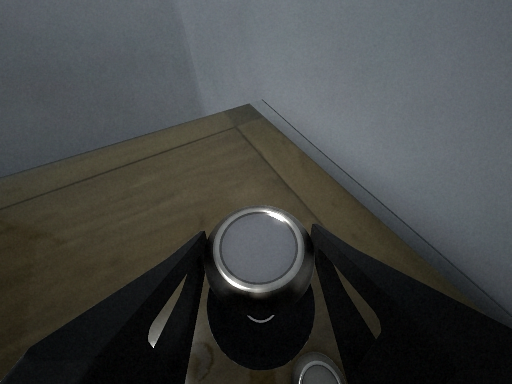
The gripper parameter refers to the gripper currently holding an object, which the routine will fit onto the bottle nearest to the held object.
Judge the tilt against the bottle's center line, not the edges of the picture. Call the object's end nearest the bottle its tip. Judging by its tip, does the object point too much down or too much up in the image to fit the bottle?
down

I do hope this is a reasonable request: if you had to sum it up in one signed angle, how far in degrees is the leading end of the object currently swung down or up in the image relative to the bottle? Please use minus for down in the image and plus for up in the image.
-7°

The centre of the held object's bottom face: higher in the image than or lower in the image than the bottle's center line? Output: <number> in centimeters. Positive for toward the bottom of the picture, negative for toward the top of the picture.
-2.21

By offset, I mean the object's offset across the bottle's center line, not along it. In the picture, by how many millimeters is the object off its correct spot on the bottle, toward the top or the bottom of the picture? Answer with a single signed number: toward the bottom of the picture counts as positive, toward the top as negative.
-22.1 mm

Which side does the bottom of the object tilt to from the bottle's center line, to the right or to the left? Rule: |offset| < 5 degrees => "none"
none

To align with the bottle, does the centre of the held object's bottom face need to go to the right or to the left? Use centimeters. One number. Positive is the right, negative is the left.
+0.06

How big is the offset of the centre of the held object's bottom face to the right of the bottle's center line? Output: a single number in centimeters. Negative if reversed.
-0.06

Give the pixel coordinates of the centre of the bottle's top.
(260, 296)

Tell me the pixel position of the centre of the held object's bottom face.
(258, 253)

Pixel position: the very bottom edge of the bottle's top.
(261, 371)

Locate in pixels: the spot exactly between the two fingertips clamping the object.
(258, 235)

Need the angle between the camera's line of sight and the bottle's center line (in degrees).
7

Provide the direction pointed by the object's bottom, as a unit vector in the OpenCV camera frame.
[0.04, 0.69, 0.72]

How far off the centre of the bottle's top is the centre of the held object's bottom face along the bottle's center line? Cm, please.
Can't tell exactly when looking along the axis: about 0.00 to 1.30 cm. A side view would help.

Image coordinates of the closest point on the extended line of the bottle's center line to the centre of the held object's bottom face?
(260, 295)

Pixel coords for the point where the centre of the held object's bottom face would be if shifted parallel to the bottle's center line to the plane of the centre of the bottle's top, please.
(258, 256)

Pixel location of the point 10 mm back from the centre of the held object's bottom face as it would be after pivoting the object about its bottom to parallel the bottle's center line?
(258, 247)
